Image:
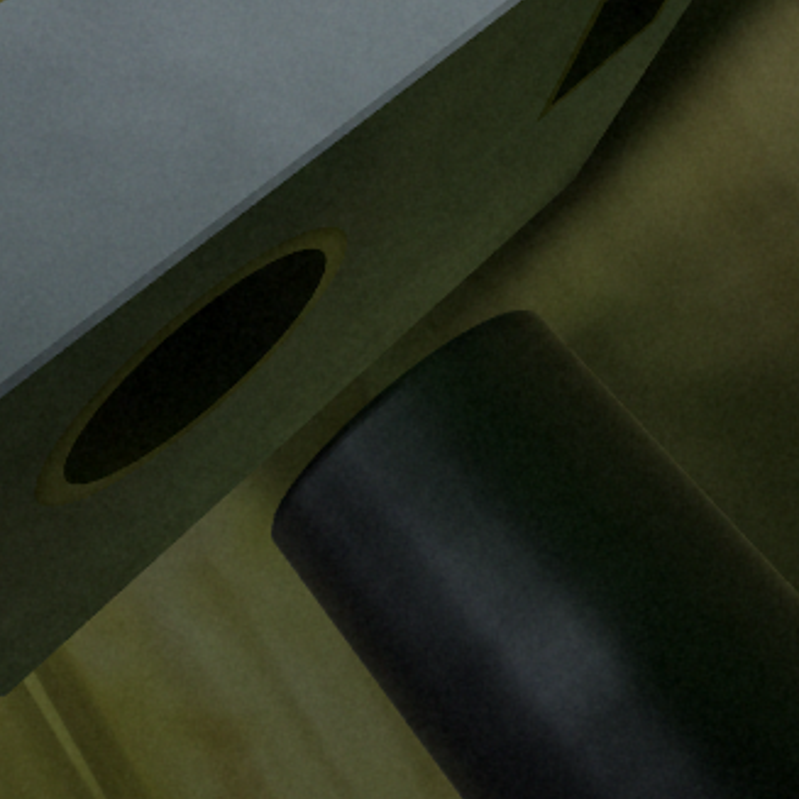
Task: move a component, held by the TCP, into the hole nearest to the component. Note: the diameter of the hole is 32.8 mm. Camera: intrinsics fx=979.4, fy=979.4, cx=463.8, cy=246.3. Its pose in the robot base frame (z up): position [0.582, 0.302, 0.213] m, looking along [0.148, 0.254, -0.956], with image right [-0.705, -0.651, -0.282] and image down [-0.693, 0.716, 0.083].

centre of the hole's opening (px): [205, 366]
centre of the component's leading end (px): [409, 424]
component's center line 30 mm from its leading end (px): [631, 692]
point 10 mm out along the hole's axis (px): [272, 438]
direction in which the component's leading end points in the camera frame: [-0.64, -0.70, 0.32]
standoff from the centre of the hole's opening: 19 mm
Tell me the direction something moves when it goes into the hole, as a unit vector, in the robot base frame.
[1.00, 0.00, 0.00]
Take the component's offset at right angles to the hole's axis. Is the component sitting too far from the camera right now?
No
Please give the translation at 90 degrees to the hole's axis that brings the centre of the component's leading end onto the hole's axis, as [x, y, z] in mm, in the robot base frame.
[0.0, 11.7, -0.4]
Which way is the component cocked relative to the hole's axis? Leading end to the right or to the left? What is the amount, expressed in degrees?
right, 5 degrees
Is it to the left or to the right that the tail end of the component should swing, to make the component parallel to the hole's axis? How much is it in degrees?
right, 5 degrees
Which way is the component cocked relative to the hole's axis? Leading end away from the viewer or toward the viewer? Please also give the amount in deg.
away, 9 degrees
